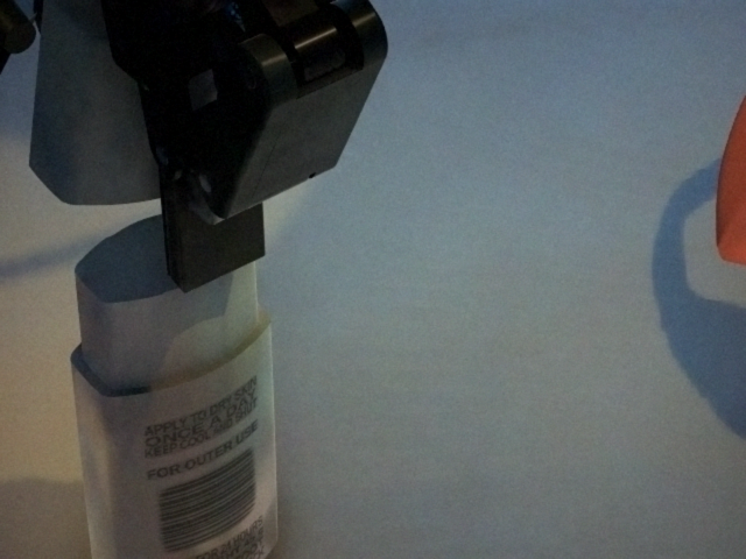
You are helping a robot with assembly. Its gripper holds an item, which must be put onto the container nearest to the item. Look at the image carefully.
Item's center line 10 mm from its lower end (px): [139, 120]
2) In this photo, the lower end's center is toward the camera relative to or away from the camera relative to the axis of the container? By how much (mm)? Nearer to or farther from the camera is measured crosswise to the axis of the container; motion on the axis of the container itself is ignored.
Toward, 0.4 mm
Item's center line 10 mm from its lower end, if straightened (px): [133, 122]
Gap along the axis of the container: 27.7 mm
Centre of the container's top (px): [165, 252]
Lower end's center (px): [135, 158]
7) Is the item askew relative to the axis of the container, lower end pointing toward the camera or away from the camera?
Toward
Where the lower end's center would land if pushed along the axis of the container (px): [142, 254]
